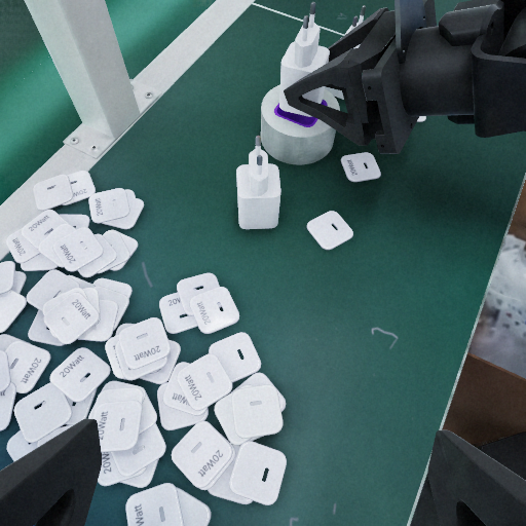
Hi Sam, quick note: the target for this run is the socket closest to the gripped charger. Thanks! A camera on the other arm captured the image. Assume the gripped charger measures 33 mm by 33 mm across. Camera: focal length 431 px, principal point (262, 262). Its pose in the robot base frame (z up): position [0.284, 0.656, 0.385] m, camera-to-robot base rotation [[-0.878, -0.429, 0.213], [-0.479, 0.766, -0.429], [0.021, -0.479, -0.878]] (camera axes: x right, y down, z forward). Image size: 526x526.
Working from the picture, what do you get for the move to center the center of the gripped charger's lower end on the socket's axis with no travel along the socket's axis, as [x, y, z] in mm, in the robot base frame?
[0.2, -0.3, 0.0]

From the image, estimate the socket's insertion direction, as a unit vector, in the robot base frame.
[0.00, 0.00, -1.00]

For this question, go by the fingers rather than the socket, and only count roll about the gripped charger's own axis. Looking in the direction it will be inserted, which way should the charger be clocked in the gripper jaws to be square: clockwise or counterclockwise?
Clockwise

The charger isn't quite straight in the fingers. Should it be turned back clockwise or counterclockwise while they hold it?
It should be turned back clockwise, 10 degrees.

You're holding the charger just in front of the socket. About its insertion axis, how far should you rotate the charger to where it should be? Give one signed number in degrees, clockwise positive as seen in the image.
+9°

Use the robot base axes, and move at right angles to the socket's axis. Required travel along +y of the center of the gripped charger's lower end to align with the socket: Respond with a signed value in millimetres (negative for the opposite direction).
-0.3

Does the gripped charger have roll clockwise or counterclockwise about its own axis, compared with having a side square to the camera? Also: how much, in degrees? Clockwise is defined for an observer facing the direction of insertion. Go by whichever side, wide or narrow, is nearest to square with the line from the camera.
13° clockwise

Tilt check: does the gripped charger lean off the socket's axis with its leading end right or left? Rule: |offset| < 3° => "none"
none

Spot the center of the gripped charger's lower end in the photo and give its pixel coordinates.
(301, 101)

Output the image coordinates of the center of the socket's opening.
(300, 107)

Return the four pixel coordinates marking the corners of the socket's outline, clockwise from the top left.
(292, 89), (326, 102), (309, 127), (274, 112)

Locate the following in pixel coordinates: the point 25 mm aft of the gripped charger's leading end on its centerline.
(303, 76)

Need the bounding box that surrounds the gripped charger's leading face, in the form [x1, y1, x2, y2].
[277, 85, 324, 118]

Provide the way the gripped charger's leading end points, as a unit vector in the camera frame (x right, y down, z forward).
[0.00, 0.50, 0.87]

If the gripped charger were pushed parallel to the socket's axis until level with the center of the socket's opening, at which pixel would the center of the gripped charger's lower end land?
(300, 108)
